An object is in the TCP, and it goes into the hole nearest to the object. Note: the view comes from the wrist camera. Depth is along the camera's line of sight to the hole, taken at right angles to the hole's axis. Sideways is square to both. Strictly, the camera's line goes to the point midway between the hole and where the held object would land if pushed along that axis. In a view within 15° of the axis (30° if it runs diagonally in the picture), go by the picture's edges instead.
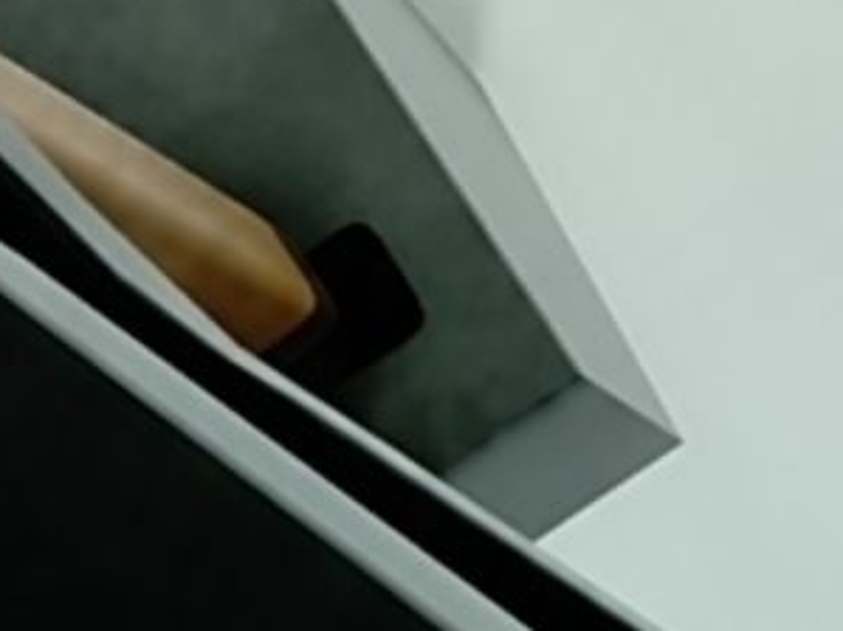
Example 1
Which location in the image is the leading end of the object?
(269, 310)

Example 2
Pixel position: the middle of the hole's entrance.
(343, 304)

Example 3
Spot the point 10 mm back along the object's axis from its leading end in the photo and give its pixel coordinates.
(213, 278)

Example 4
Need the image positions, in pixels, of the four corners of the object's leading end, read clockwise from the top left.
(188, 297), (285, 224), (352, 323), (253, 396)

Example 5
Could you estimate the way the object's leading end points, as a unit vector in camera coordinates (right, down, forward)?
[0.43, 0.31, 0.85]

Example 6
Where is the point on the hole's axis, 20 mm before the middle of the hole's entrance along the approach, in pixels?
(227, 234)

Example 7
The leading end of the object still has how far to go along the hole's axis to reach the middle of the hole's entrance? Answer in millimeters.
3.5 mm

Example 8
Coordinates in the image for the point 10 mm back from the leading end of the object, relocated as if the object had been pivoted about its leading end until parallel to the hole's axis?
(210, 276)

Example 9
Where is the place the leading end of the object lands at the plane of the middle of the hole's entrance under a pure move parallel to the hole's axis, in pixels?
(288, 321)

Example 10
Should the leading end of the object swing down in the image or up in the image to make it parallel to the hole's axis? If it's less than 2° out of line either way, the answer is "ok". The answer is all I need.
ok

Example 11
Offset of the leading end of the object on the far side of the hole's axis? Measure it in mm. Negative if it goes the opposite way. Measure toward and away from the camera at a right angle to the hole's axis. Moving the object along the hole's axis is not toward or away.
2.6

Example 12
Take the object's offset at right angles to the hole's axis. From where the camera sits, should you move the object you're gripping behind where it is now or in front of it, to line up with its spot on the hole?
In front

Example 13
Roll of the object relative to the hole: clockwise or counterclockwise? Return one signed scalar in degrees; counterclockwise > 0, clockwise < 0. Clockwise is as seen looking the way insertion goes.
2.1
